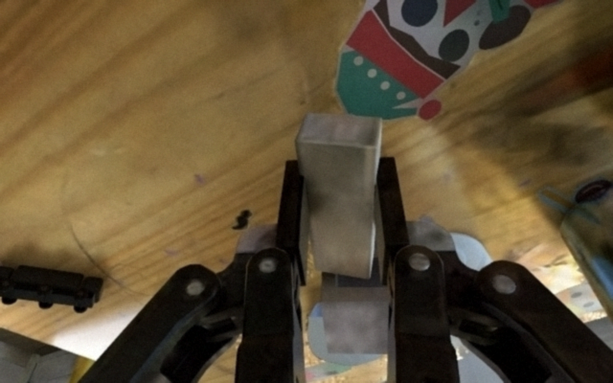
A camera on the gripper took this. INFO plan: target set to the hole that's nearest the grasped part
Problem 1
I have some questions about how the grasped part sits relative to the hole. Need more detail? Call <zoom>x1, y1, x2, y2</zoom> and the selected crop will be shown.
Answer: <zoom>180, 90, 440, 350</zoom>
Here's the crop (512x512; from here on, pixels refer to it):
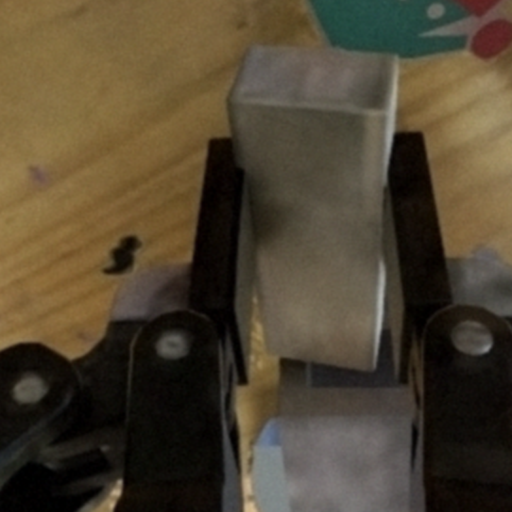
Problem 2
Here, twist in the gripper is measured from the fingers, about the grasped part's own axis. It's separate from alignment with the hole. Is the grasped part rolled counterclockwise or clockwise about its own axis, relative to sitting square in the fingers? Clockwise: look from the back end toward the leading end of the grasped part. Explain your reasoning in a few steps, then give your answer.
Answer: Across its leading end, its midline runs from (272, 327) to (378, 344)
Square in the fingers, that would run from (270, 336) to (378, 335)
So it's rolled about 11° clockwise
Answer: Clockwise
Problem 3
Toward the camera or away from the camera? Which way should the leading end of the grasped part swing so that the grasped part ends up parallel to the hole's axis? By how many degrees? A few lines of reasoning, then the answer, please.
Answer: If it were straight, the grasped part would be seen about 36° from end-on
It's seen about 32° from end-on
Its back end leans 36 - 32 = 4° toward the camera, so its leading end points away from the camera
Answer: Toward, 4 degrees
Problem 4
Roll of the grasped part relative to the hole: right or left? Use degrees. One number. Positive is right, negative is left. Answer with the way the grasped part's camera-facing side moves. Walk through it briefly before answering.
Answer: Across its leading end, its midline runs from (272, 327) to (378, 344)
Matched to the hole, that would run from (270, 336) to (378, 335)
So it's rolled about 11° left
Answer: -11
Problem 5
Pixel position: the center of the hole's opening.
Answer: (363, 357)
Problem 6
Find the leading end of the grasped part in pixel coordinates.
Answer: (324, 336)
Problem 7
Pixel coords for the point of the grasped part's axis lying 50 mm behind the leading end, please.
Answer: (318, 187)
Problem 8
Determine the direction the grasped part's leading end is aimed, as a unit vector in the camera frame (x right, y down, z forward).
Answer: [0.10, 0.67, 0.74]
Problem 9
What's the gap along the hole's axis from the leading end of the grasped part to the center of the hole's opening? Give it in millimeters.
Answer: 4.1 mm
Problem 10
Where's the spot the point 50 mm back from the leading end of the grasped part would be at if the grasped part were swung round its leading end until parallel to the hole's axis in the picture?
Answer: (316, 174)
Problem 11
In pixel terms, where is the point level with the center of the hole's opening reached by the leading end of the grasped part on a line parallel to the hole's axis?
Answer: (325, 346)
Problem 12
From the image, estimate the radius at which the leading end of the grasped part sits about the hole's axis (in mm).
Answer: 9.2 mm
